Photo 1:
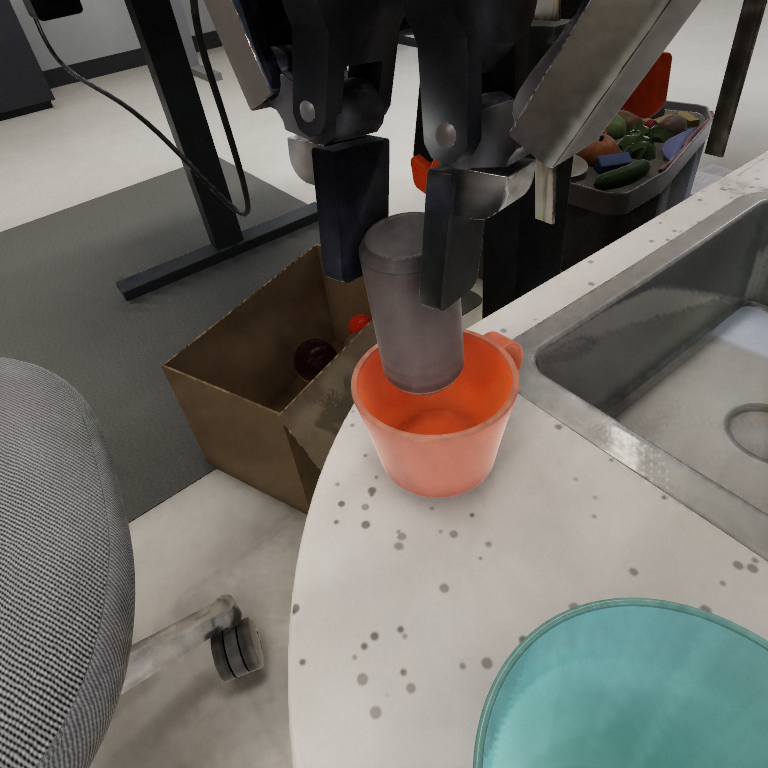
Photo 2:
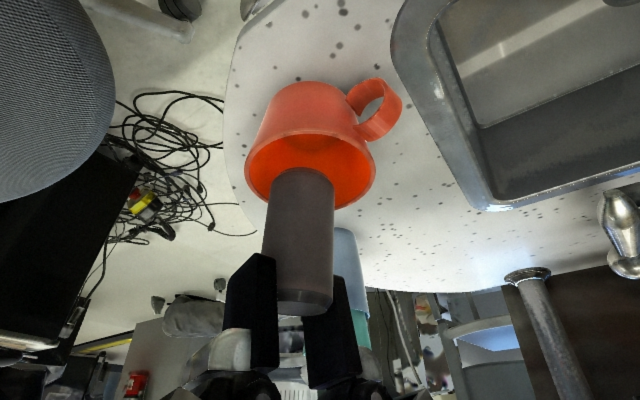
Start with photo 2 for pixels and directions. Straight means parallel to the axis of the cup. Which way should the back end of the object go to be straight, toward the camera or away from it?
Toward the camera, by 4°.

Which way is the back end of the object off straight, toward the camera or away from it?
Away from the camera, by 4°.

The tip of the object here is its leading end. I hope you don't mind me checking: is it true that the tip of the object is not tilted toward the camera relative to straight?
No

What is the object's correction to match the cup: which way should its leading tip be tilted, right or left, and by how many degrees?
Left, 3 degrees

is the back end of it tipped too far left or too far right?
left

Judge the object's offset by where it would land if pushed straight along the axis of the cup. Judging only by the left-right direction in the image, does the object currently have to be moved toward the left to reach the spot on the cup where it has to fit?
No

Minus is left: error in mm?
-3.1 mm

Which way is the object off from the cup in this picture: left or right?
left
